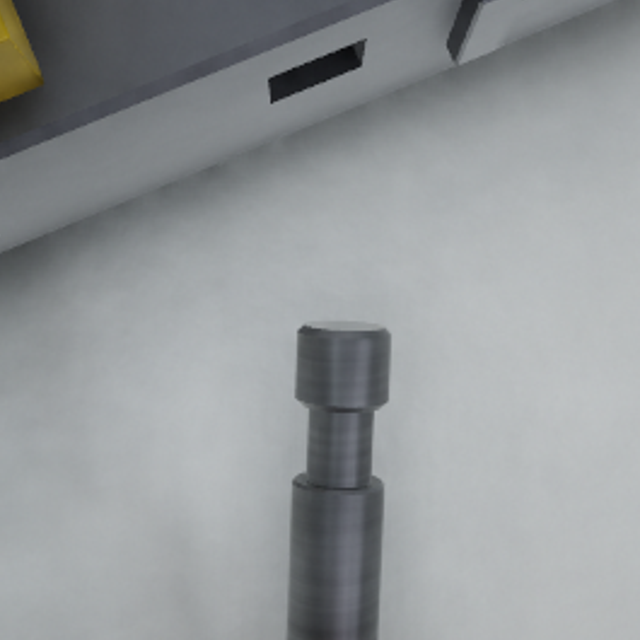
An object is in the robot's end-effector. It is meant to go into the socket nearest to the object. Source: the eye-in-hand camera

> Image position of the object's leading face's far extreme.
(347,320)

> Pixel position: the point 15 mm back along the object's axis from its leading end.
(337,500)

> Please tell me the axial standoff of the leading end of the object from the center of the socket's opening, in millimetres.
22.8 mm

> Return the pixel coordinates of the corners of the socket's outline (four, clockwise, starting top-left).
(267,78), (366,38), (361,65), (270,103)

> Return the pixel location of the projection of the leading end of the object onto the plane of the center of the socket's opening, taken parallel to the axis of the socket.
(240,79)

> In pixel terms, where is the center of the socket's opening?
(316,71)

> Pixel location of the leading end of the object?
(344,325)

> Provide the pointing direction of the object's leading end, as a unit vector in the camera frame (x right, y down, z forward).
[0.04, -0.99, -0.09]

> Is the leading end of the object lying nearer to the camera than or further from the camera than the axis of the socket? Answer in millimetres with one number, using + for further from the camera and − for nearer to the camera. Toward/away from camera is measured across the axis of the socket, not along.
-8.4

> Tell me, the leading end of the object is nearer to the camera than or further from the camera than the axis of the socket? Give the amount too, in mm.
Nearer, 8.4 mm

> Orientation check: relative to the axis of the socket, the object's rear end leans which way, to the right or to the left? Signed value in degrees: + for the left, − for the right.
25

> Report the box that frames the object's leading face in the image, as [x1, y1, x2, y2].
[297, 319, 392, 331]

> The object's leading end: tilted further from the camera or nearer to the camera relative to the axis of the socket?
Nearer

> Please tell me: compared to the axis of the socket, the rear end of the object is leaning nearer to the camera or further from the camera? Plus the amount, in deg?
Further, 10°
